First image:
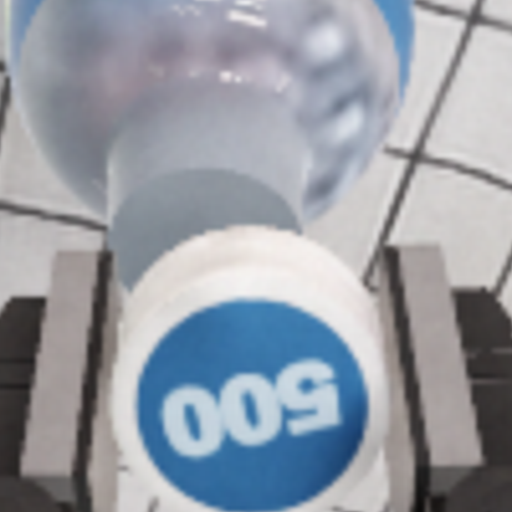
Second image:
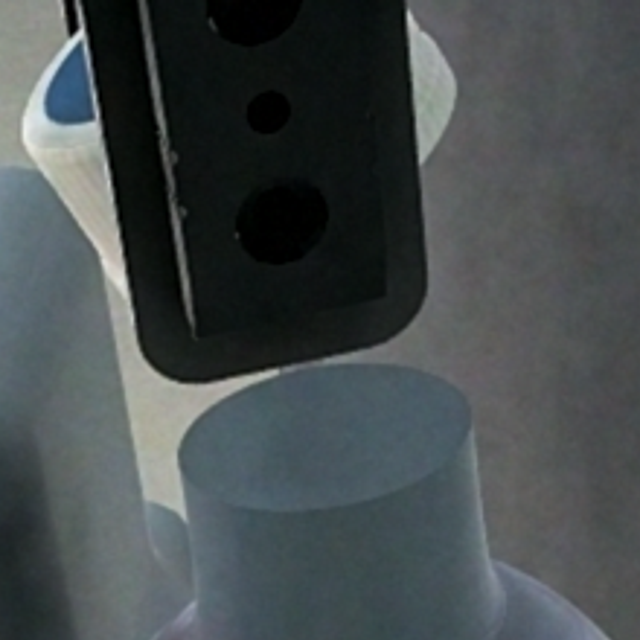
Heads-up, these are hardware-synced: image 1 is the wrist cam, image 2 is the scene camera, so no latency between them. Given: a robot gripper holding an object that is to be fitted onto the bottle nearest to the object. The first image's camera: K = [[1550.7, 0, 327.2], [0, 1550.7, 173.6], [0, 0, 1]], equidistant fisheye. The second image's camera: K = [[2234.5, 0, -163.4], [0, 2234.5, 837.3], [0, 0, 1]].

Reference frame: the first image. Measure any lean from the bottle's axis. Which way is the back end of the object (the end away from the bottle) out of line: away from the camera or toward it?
Toward it
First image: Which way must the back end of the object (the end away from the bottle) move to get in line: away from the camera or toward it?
Away from the camera
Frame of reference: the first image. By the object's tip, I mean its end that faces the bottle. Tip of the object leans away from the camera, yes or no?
Yes
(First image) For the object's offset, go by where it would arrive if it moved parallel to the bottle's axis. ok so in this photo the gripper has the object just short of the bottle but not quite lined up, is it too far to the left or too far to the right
too far to the right
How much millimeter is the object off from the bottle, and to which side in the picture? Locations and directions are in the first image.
5 mm to the right
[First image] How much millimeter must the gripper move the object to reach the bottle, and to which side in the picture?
5 mm to the left
